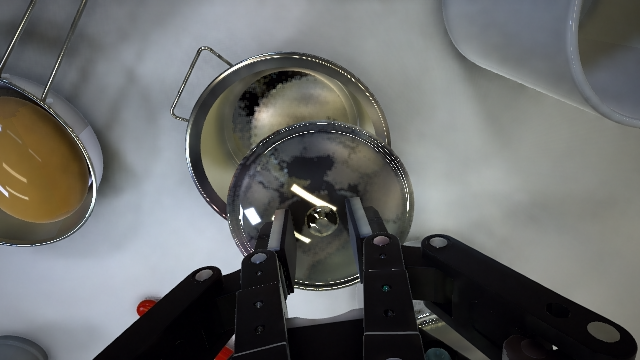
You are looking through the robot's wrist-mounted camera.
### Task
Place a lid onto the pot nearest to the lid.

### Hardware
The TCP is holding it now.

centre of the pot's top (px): (290, 158)
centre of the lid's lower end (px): (321, 212)
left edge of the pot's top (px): (186, 162)
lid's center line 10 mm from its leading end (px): (322, 221)
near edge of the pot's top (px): (283, 50)
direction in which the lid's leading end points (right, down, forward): [-0.04, -0.35, 0.94]
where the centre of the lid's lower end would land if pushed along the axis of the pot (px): (319, 200)
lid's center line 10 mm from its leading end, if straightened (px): (322, 224)
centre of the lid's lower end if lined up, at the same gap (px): (289, 168)
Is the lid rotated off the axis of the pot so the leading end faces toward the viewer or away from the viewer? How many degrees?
away, 7.6°
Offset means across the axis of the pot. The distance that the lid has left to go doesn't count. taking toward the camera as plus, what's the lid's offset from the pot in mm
-24.9 mm
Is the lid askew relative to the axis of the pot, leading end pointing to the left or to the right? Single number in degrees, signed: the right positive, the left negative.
0.8
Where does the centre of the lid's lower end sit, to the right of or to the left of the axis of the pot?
right
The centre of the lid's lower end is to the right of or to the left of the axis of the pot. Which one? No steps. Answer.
right
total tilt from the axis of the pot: 7.7°
